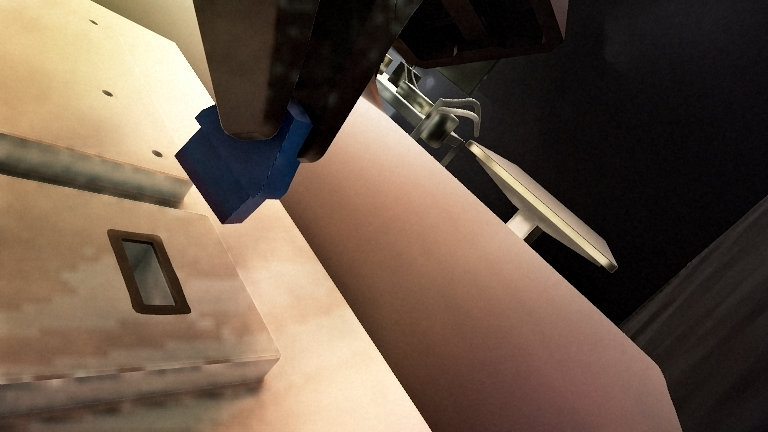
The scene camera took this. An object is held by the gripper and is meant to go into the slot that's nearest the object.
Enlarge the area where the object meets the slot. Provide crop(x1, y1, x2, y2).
crop(10, 20, 370, 380)
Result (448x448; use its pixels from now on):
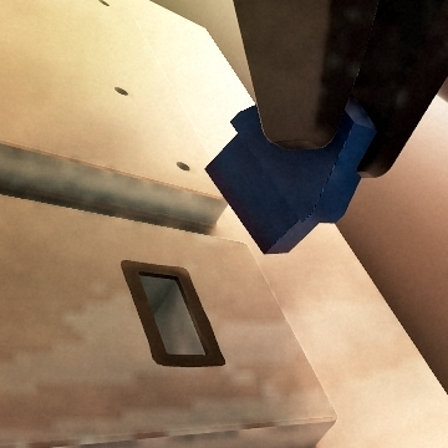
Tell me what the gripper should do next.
Swing the object's back end 9° left, pivoting on its leading end. Turn it 20° clockwise, as seen from its back end. Shift the object 1 mm left and 4 mm towards the camera. Then slide it straight in.
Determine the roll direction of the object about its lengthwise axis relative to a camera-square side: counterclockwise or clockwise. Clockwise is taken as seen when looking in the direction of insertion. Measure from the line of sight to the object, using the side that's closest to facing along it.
clockwise
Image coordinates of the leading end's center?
(246, 211)
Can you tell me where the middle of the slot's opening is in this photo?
(173, 312)
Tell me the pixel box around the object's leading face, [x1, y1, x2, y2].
[203, 168, 288, 254]
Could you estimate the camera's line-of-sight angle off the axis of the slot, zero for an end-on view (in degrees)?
53°
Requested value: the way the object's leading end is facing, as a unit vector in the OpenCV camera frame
[-0.73, 0.63, 0.26]
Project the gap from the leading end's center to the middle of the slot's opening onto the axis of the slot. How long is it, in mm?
22 mm
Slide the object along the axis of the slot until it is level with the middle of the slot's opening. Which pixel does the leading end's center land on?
(184, 302)
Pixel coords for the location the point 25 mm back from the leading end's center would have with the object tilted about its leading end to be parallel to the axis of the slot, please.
(328, 90)
